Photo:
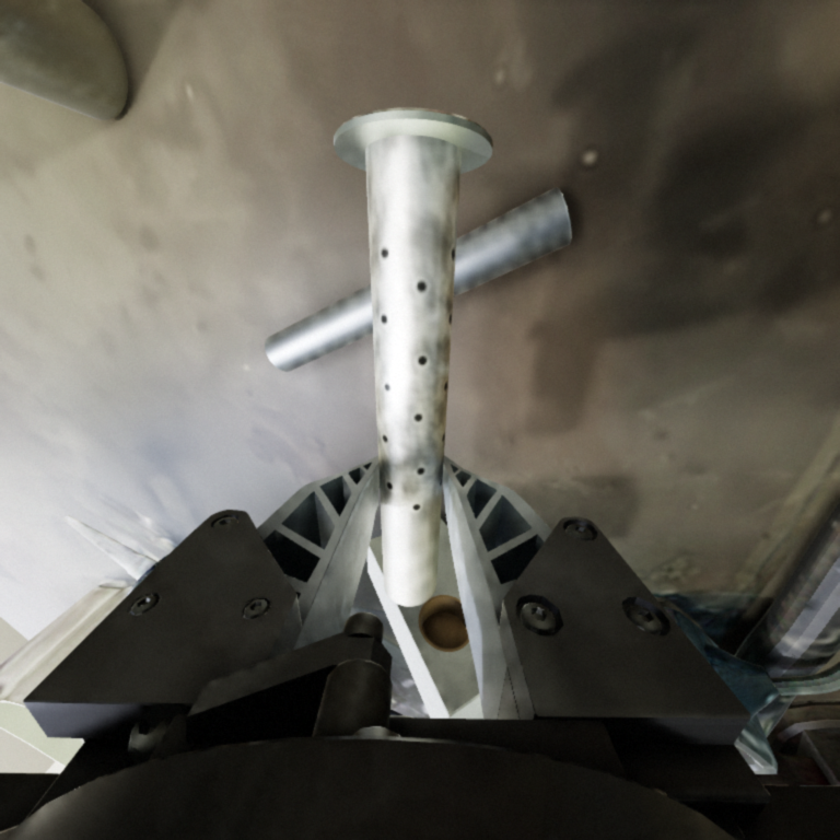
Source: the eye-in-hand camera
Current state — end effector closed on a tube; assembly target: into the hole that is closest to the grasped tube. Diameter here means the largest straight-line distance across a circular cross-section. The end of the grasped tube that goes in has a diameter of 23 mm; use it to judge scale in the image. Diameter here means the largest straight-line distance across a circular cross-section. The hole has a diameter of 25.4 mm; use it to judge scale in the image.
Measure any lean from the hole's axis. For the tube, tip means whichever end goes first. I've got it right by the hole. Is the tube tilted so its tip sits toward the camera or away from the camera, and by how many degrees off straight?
Tip toward the camera, 2°
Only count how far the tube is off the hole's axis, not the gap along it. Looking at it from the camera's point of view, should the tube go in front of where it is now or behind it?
behind
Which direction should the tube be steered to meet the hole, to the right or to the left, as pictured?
It should be steered to the right.
